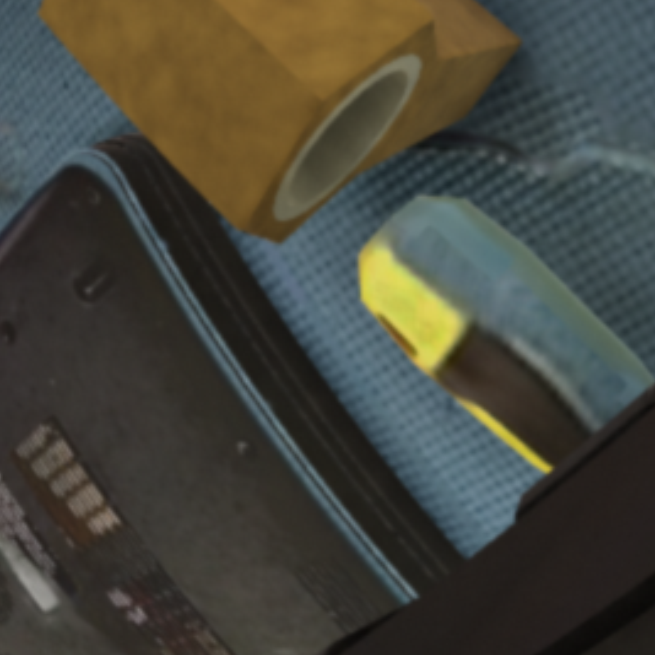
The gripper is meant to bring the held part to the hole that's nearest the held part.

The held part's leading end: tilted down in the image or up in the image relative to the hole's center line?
Up

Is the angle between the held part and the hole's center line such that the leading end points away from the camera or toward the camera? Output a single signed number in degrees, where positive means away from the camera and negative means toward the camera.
-1

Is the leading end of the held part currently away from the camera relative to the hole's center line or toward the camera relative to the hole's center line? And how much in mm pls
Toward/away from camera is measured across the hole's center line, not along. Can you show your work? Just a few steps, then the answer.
Leading end at [385, 222], hole at [349, 139]
Gap along the axis ≈ 11.7 mm
Pushed straight in, it lands at [330, 173]
Its miss has a component of 8.1 px away from the camera
Scale that way ≈ 1.57 px/mm
Offset = 8.1 / 1.57 = 5.2 mm
Final answer: Away, 5.2 mm

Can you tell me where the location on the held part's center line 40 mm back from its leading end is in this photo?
[573, 401]

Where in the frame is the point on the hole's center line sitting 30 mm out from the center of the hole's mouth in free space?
[499, 270]

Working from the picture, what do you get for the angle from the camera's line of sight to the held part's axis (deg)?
83°

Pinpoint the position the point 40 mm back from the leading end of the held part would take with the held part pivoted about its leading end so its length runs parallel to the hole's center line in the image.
[584, 389]
